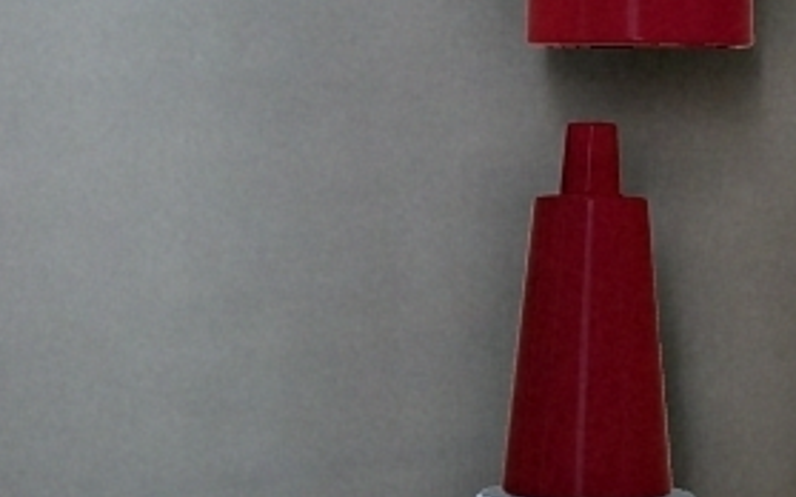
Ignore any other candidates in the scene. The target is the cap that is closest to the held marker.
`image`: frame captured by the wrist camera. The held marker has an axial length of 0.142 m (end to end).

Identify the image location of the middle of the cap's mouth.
(639, 46)
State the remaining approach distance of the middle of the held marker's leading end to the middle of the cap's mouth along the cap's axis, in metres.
0.0055 m
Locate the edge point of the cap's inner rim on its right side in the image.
(737, 46)
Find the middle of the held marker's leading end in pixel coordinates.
(591, 123)
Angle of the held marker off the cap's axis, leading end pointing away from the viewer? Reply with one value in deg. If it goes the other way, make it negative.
6
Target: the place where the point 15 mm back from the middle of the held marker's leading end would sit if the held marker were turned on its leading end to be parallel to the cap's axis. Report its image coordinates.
(590, 337)
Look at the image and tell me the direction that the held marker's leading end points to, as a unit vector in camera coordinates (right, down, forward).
[0.01, -1.00, 0.02]
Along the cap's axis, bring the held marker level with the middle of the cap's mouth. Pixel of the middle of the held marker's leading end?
(592, 43)
